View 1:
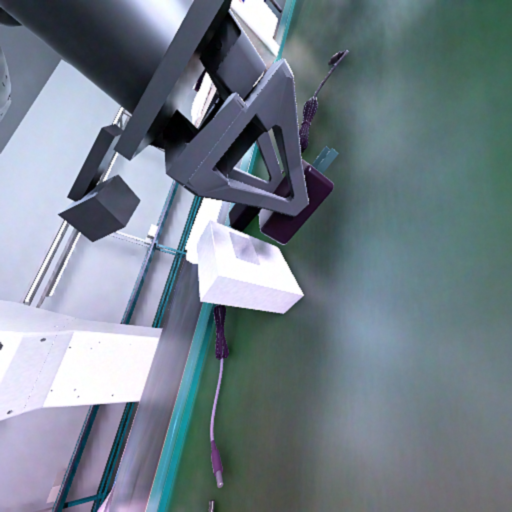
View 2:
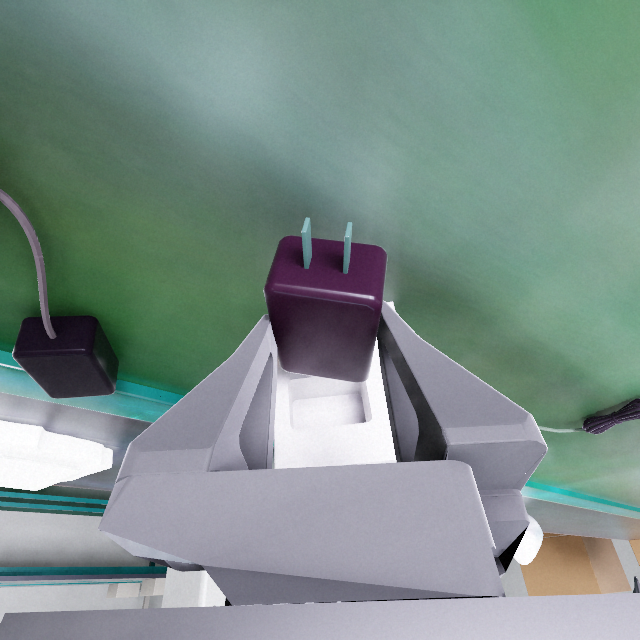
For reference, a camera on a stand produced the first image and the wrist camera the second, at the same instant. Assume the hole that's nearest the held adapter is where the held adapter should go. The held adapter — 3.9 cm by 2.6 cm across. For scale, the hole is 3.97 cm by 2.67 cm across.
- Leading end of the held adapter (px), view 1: (270, 230)
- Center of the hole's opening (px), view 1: (244, 247)
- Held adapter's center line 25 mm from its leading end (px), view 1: (287, 207)
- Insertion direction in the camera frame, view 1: [-0.55, 0.70, 0.46]
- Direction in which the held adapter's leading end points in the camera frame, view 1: [-0.55, 0.69, 0.47]
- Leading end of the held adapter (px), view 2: (327, 354)
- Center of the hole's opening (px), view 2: (328, 400)
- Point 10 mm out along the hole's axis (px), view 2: (328, 391)
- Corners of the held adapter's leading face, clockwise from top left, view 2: (295, 325), (370, 336), (363, 385), (283, 372)
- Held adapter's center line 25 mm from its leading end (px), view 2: (327, 323)
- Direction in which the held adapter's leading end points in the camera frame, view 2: [0.02, 0.56, 0.83]
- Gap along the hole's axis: 2.7 cm
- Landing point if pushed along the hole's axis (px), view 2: (328, 380)
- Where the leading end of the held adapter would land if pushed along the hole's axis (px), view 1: (253, 251)
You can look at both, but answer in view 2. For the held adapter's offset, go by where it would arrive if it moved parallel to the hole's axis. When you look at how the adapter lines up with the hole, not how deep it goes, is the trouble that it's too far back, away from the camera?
Yes
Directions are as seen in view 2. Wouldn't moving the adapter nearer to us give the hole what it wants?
Yes
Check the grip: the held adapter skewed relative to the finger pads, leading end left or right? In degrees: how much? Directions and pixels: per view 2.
3° left
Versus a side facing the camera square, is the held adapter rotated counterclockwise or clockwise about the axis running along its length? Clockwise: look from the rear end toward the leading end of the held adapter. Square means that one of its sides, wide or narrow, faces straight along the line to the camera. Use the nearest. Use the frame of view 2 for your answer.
Clockwise
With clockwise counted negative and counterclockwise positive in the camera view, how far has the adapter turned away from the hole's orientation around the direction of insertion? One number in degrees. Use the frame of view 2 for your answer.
-16°
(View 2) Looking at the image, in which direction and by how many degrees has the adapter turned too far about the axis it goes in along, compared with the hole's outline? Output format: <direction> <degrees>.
clockwise 16
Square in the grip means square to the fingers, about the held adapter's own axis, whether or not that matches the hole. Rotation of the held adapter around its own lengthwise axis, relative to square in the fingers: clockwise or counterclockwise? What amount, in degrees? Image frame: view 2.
12° clockwise
